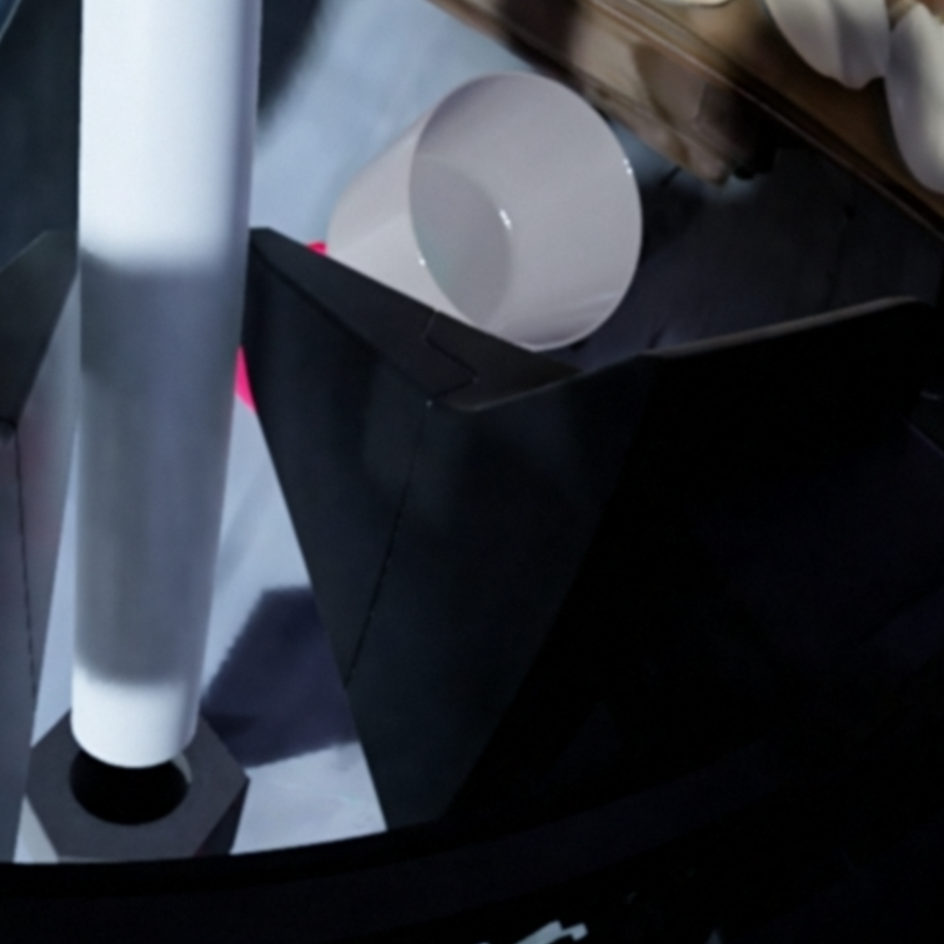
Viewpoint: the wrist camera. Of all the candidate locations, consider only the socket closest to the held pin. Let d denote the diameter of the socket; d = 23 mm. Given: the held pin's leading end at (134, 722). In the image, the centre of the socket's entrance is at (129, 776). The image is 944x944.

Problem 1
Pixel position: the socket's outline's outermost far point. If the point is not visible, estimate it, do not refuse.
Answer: (131, 730)

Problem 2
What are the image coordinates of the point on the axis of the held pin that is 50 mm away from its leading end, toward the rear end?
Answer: (150, 490)

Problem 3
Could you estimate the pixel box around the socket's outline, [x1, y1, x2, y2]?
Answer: [68, 730, 190, 825]

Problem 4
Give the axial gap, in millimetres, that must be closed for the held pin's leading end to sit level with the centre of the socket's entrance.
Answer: 29 mm

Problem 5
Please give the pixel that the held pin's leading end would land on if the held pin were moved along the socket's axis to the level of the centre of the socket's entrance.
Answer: (130, 801)

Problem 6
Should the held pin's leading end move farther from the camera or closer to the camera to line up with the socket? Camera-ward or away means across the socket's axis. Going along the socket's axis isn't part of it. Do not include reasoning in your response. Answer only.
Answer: farther

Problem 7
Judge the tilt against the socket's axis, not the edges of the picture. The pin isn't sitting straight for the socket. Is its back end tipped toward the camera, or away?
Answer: Away

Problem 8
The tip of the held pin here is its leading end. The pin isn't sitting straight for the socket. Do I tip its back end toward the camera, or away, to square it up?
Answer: Toward

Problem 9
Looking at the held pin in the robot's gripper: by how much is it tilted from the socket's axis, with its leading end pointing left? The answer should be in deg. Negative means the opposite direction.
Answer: 1

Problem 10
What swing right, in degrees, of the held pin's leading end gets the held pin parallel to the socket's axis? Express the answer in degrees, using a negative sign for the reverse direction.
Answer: 1
